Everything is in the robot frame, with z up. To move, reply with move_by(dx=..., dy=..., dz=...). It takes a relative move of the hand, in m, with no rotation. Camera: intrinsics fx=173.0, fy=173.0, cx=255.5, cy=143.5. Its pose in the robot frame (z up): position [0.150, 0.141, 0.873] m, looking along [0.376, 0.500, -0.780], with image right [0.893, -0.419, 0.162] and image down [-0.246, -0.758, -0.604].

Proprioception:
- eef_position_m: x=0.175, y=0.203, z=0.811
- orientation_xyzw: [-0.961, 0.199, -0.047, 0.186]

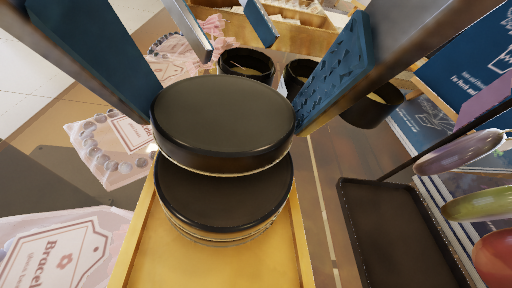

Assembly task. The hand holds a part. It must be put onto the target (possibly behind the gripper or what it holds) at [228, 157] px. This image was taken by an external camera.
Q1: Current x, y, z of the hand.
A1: x=0.175, y=0.203, z=0.811
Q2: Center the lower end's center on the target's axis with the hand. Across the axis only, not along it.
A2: move_by(dx=-0.005, dy=-0.017, dz=0.000)
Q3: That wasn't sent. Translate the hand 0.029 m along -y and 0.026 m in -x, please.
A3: move_by(dx=-0.026, dy=-0.029, dz=0.000)
